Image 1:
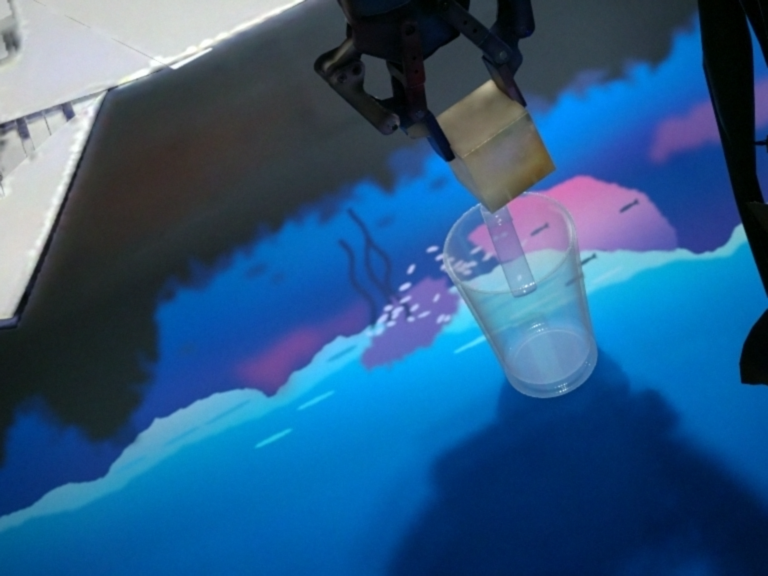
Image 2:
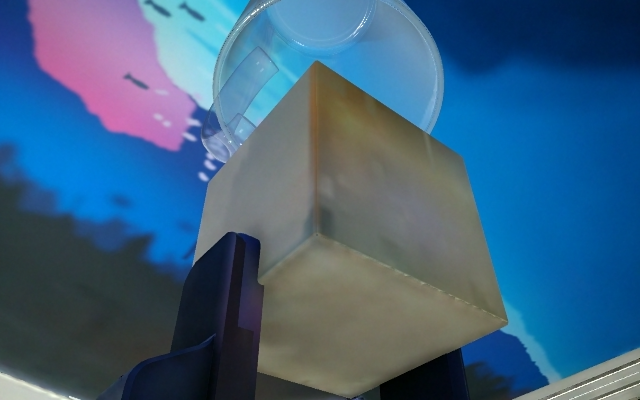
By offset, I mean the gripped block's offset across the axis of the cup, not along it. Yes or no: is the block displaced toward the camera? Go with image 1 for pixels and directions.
Yes
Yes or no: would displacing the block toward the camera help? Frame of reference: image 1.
No
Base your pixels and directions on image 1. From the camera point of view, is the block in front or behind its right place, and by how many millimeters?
In front, 7 mm
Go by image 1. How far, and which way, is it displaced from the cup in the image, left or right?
13 mm right
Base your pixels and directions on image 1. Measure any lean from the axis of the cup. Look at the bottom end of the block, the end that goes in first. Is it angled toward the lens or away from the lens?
toward
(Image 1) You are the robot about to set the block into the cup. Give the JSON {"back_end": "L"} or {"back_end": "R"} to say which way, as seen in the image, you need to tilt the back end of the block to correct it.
{"back_end": "R"}
